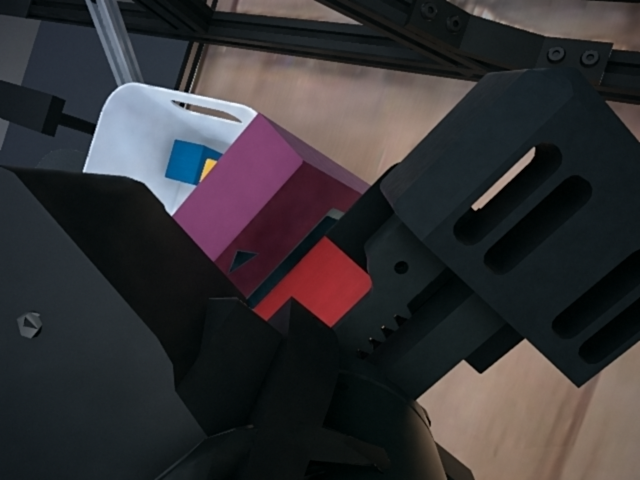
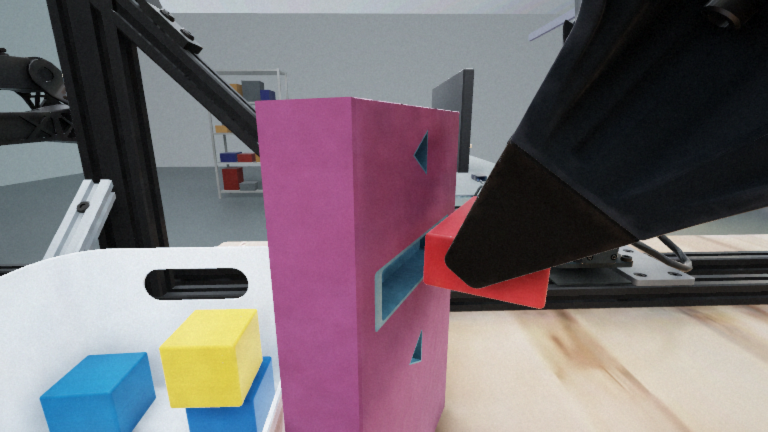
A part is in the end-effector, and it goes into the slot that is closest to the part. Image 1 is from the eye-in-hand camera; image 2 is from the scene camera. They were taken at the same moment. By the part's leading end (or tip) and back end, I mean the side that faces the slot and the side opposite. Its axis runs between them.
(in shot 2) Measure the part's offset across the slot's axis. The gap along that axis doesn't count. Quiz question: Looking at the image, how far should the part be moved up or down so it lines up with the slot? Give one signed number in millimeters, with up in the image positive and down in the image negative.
-11.5 mm
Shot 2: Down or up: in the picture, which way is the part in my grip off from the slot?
up
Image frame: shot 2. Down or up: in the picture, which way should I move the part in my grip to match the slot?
down
